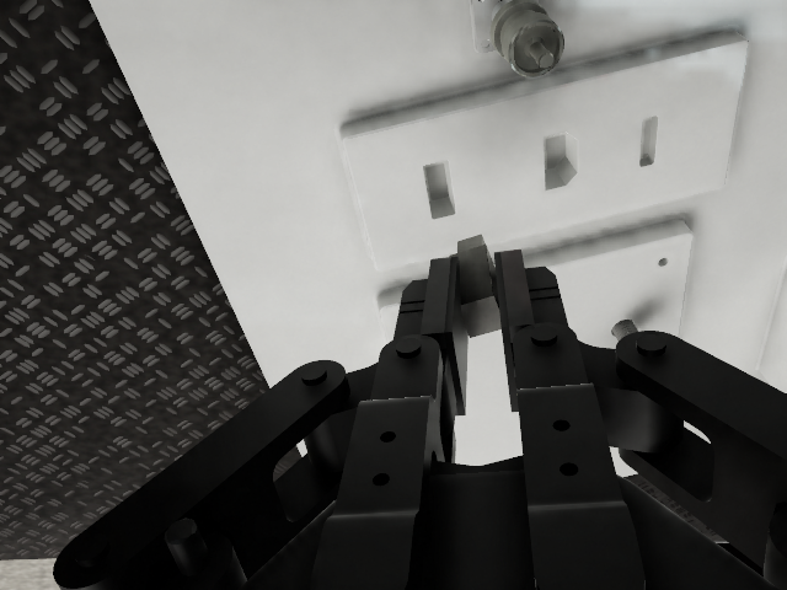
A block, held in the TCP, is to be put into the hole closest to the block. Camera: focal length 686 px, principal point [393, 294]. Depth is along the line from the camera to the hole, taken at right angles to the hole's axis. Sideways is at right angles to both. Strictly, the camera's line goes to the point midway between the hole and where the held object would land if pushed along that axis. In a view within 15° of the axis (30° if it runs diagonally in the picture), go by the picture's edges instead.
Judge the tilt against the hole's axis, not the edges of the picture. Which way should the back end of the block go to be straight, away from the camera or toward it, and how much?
Away from the camera, 14.4 degrees.
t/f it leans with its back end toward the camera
true
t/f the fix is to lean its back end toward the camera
false
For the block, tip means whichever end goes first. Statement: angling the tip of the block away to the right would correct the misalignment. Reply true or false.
false
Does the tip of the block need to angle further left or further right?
Further left
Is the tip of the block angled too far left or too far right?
Too far right
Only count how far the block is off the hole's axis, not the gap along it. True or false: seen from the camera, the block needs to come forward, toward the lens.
True
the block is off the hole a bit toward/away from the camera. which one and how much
away, 6.8 mm
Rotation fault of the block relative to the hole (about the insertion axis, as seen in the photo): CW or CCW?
CCW
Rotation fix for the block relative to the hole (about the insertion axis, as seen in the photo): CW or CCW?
CW
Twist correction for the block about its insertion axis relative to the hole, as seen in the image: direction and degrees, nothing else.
clockwise 12.2°
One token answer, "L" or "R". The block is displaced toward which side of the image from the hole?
R
